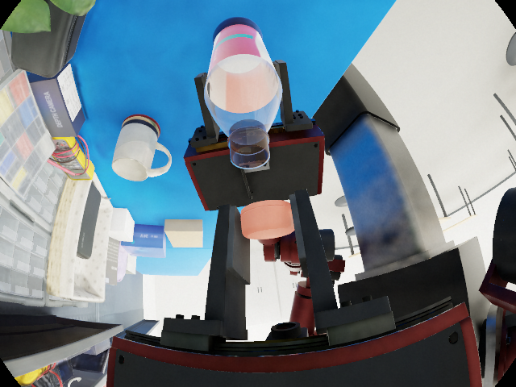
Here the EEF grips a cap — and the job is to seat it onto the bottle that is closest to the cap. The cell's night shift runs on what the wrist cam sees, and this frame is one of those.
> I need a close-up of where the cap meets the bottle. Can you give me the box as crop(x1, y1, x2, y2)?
crop(180, 120, 310, 250)
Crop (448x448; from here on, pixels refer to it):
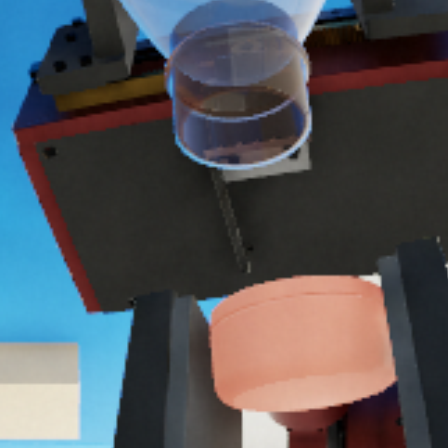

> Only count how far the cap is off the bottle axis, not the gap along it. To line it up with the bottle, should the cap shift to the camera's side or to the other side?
the camera's side

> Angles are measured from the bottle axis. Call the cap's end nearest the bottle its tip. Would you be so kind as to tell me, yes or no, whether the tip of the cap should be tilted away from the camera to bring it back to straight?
Yes

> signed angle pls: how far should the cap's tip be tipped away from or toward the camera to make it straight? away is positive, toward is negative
+3.6°

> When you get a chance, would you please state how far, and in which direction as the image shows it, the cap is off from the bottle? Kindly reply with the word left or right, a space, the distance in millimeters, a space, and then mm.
right 5.4 mm

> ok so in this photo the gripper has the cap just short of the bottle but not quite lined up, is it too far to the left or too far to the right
too far to the right

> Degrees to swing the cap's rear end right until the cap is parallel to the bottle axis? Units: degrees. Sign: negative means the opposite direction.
0.6
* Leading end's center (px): (298, 307)
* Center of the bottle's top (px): (243, 130)
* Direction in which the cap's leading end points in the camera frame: [-0.11, -0.91, 0.40]
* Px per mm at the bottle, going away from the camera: 3.3
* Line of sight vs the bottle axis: 52.9°
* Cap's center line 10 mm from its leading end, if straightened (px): (306, 363)
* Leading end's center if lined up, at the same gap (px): (264, 301)
